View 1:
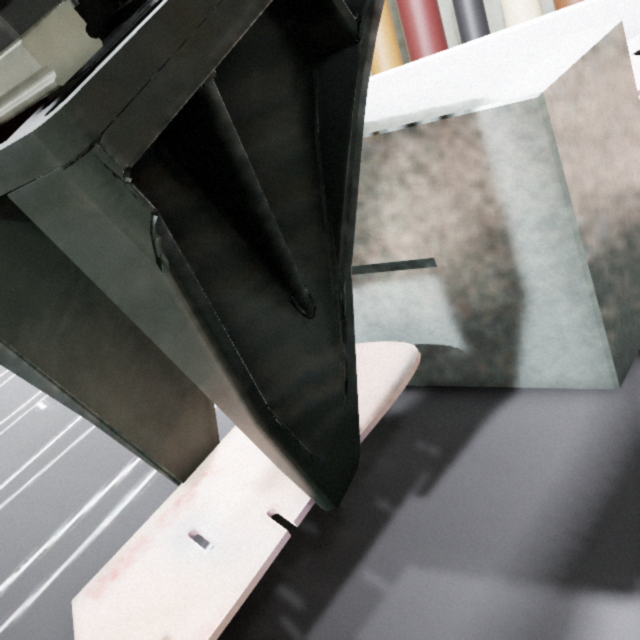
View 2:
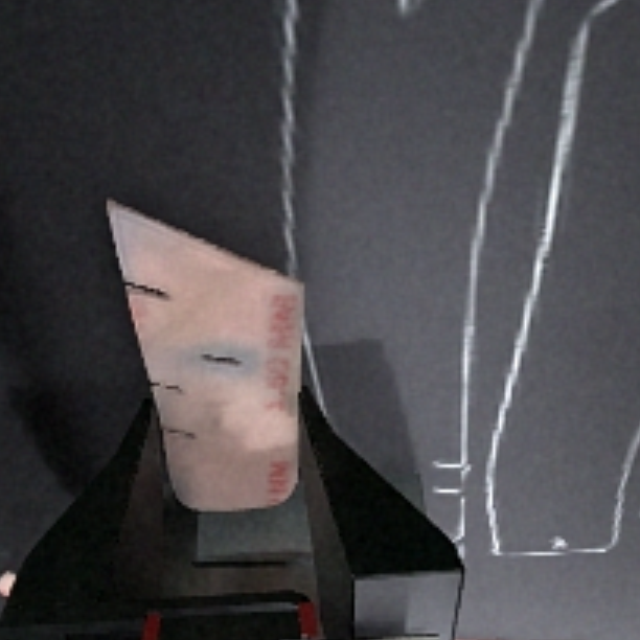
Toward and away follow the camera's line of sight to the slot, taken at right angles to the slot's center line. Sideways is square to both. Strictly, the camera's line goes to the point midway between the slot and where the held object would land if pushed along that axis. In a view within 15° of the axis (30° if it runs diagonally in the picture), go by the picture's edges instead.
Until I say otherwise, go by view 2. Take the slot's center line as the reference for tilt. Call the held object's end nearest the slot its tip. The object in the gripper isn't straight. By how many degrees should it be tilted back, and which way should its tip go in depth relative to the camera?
5°, tip away from the camera
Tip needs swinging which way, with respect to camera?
Away from the camera.
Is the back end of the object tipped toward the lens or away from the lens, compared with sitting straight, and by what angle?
Away from the lens, 5°
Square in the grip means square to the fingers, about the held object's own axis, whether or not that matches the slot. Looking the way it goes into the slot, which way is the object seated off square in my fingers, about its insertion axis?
Clockwise
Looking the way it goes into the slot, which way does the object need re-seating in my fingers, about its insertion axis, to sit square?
Counterclockwise
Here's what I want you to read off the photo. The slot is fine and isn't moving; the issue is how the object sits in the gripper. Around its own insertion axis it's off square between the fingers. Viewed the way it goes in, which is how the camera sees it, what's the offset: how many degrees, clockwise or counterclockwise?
2 degrees clockwise
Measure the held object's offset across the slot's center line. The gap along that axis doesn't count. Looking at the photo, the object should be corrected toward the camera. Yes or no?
Yes
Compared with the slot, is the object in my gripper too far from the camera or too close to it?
It's too far from the camera.
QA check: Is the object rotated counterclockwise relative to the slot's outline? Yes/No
Yes
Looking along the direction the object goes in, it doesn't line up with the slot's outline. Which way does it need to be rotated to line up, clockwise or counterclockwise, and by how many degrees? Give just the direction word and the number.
clockwise 4
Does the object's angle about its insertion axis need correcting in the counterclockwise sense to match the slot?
No.
